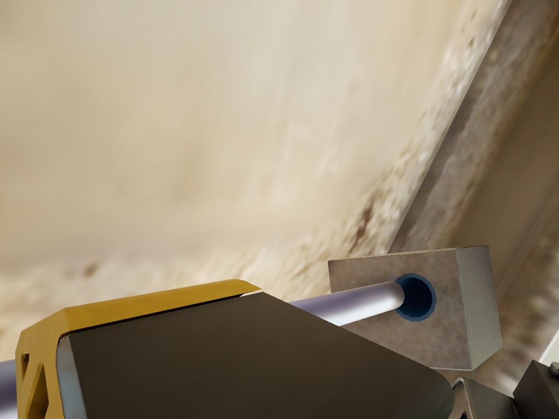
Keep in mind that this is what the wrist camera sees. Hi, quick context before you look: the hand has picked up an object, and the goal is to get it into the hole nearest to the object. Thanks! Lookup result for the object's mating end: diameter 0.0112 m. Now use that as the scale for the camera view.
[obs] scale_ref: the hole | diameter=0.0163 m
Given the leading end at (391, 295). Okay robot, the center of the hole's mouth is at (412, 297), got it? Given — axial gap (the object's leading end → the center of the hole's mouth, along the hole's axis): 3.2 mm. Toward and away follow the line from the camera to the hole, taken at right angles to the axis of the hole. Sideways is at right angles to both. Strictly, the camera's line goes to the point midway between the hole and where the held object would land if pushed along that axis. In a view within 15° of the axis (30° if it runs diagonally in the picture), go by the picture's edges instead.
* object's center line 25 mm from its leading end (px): (362, 302)
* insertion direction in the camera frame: [0.62, 0.02, 0.78]
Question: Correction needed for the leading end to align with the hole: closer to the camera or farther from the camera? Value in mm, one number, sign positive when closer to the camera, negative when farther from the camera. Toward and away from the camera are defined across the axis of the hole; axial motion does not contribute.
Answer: 7.0
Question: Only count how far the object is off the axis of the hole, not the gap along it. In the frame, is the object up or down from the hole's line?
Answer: It's up from the line in the frame.
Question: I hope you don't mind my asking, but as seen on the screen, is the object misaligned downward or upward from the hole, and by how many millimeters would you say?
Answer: Upward, 3.3 mm
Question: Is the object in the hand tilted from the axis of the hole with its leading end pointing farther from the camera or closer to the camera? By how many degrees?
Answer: 0.3° closer
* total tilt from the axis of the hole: 0.6°
